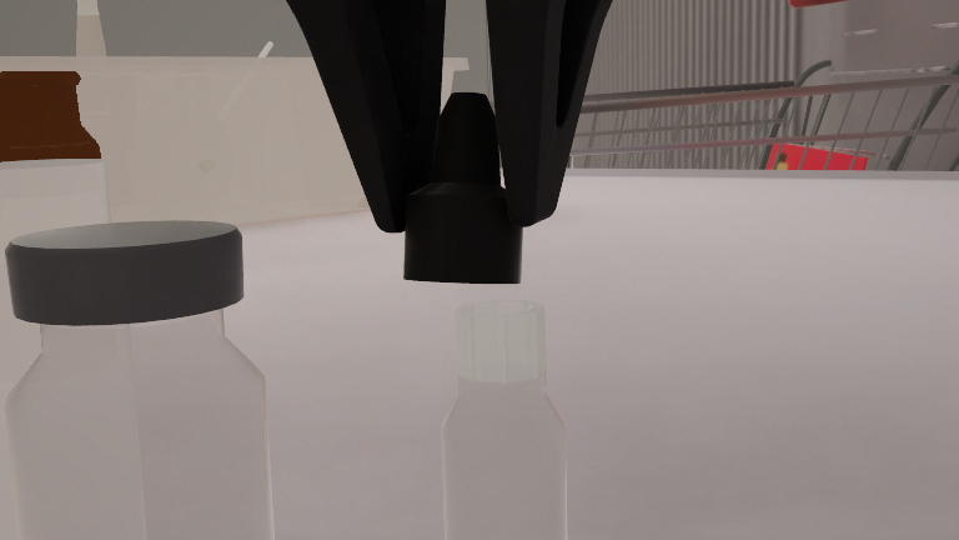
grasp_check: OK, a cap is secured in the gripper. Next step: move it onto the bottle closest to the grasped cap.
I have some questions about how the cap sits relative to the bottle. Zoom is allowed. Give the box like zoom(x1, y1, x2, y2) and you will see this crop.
zoom(250, 20, 630, 400)
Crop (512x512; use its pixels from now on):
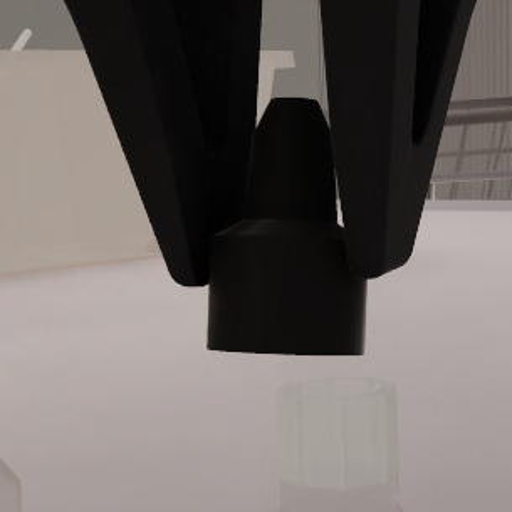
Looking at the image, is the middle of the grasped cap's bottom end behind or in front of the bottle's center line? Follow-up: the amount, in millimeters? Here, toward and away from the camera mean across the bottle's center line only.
0 mm
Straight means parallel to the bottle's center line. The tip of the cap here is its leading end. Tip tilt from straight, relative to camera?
8.1° toward the camera.
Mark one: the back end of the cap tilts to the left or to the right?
right
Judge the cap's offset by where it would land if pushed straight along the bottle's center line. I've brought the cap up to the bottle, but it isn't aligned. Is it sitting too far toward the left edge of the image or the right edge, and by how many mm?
The left edge, 6 mm
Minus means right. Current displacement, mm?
6 mm
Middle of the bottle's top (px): (335, 387)
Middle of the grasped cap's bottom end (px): (285, 352)
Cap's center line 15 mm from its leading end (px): (288, 223)
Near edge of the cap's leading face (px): (284, 355)
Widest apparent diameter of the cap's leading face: 156 px
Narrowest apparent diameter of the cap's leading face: 5 px
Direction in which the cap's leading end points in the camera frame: [-0.02, 1.00, 0.02]
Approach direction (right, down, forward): [0.03, 0.99, 0.16]
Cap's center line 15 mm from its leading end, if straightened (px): (281, 223)
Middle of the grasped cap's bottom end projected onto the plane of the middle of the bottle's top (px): (286, 388)
